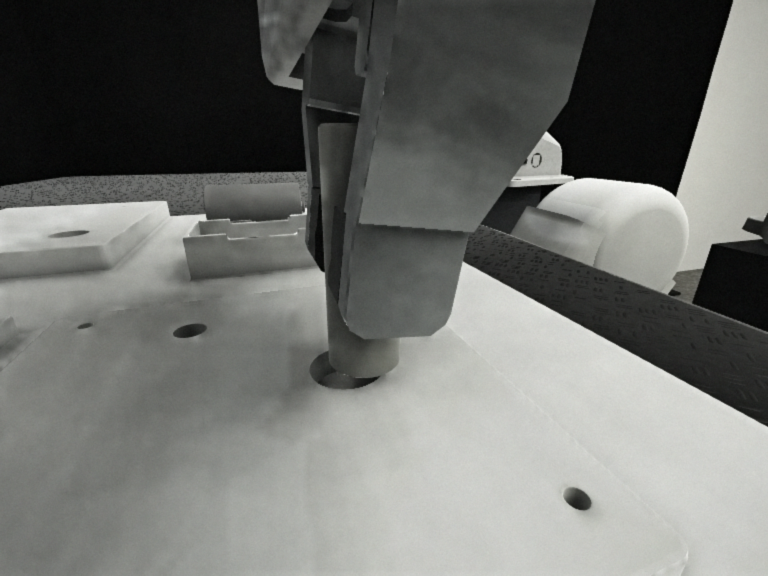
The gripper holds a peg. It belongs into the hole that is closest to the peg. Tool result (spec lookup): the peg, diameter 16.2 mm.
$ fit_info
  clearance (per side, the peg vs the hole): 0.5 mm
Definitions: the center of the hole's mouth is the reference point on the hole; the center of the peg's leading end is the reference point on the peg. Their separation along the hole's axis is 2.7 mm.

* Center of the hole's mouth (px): (347, 365)
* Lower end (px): (364, 358)
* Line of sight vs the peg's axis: 57°
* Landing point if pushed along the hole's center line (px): (364, 367)
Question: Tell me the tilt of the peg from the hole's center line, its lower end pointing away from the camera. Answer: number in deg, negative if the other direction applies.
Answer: 1
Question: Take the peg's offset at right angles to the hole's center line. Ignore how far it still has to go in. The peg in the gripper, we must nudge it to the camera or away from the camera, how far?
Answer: Away from the camera, 1.4 mm.
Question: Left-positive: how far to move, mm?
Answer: 4.0 mm
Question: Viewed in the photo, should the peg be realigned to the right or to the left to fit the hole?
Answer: Left
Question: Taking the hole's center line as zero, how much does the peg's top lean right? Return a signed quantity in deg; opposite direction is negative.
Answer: 1
